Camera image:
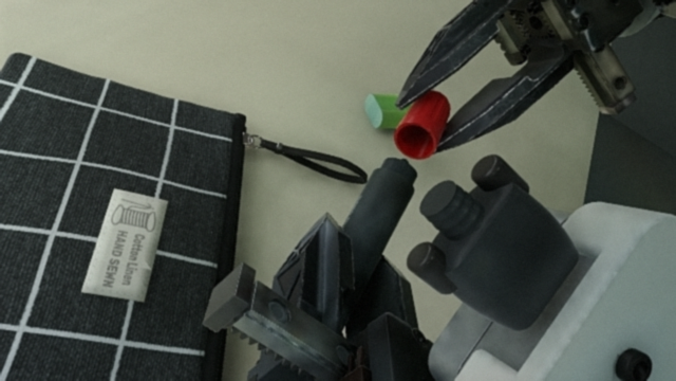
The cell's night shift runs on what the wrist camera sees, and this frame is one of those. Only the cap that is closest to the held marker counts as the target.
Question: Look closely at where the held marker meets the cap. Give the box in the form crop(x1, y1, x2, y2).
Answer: crop(280, 60, 480, 260)
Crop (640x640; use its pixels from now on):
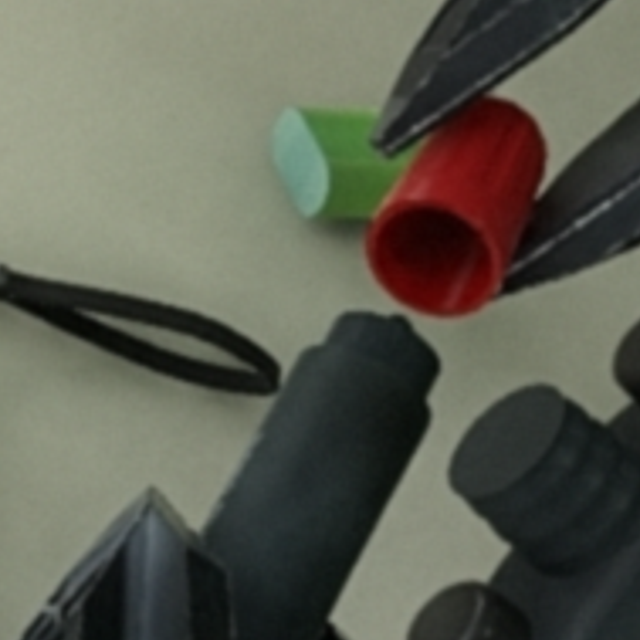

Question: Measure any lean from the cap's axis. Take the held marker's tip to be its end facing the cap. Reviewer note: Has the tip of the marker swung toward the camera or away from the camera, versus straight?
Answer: The tip has swung 20° toward the camera.

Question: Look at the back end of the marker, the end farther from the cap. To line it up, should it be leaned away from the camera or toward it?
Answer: Toward it

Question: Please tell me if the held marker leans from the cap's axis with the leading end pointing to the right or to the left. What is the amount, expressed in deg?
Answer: 1° right
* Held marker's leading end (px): [403, 317]
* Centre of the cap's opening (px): [432, 259]
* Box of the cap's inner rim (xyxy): [373, 207, 493, 309]
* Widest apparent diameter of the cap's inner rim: 124 px
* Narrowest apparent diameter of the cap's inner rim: 97 px
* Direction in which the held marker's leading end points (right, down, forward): [0.47, -0.79, 0.39]
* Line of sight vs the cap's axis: 38°
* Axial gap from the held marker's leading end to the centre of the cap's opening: 12.8 mm
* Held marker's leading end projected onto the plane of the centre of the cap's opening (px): [431, 263]
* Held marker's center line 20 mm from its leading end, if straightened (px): [353, 411]
